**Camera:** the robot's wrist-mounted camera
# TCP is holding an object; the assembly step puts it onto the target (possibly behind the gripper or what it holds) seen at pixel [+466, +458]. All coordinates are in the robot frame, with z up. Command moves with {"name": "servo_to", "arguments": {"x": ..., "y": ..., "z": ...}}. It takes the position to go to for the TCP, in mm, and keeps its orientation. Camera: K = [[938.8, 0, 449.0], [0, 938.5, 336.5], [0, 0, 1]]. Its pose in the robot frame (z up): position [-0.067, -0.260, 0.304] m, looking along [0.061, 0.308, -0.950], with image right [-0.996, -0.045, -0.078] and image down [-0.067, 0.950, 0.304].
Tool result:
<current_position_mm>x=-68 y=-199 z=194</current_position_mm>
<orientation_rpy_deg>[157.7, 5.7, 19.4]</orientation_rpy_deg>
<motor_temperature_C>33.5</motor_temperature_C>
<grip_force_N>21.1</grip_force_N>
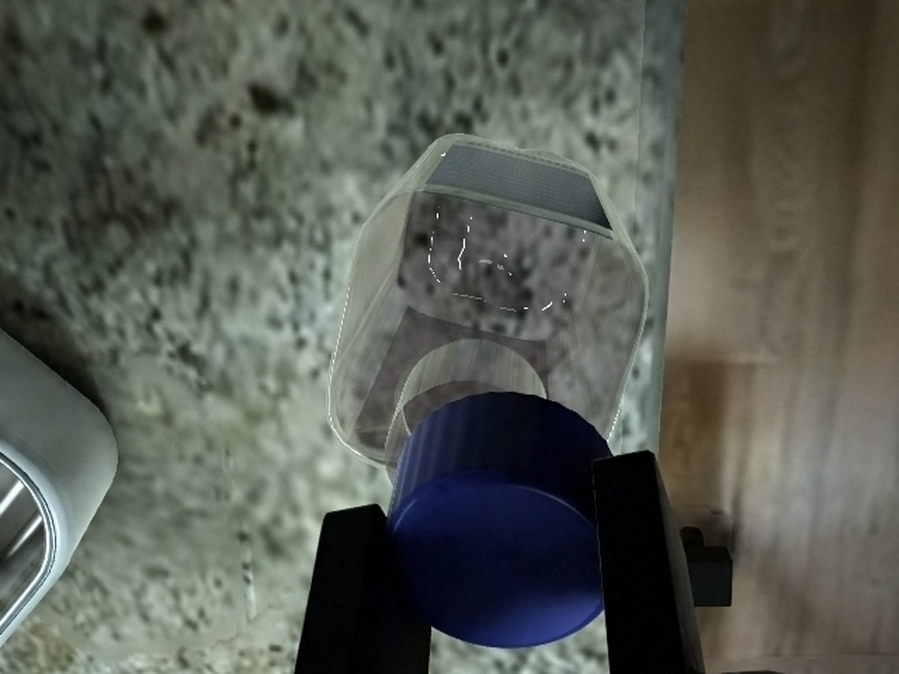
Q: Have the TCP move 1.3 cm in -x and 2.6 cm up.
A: {"name": "servo_to", "arguments": {"x": -81, "y": -199, "z": 220}}
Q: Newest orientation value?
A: [157.7, 5.7, 19.4]
